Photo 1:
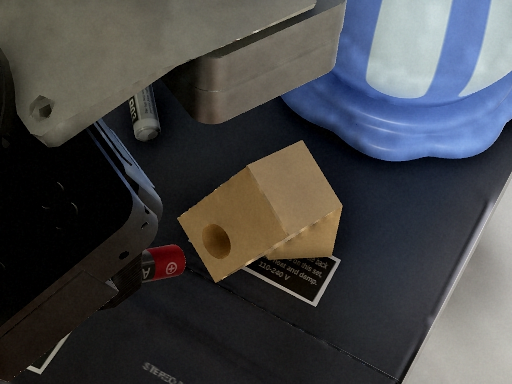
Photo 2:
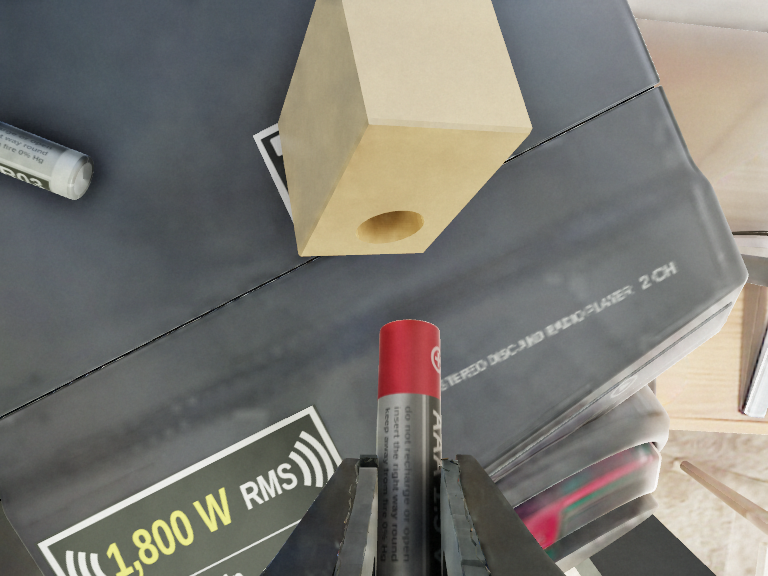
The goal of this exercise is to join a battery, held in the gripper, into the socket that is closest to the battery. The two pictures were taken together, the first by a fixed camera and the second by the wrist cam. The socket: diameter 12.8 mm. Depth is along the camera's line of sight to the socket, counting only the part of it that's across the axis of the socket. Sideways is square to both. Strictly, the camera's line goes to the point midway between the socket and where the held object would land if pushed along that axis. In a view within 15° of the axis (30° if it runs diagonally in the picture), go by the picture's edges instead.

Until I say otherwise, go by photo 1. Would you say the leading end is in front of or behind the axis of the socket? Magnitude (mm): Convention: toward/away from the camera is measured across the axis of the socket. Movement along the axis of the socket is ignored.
0.5 mm in front
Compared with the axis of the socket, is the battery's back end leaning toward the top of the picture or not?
yes
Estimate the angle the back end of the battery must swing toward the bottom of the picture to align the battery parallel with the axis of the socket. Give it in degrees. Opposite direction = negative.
13
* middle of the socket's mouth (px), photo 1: [216, 241]
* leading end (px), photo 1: [179, 259]
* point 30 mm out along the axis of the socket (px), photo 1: [154, 273]
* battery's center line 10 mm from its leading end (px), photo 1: [154, 263]
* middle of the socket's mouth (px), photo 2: [390, 227]
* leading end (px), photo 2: [409, 322]
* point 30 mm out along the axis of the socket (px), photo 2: [425, 388]
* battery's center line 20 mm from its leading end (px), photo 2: [408, 440]
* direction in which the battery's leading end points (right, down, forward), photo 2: [0.03, -0.90, 0.43]
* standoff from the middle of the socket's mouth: 18.6 mm
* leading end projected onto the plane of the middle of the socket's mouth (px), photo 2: [388, 226]
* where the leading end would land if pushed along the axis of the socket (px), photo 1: [216, 239]
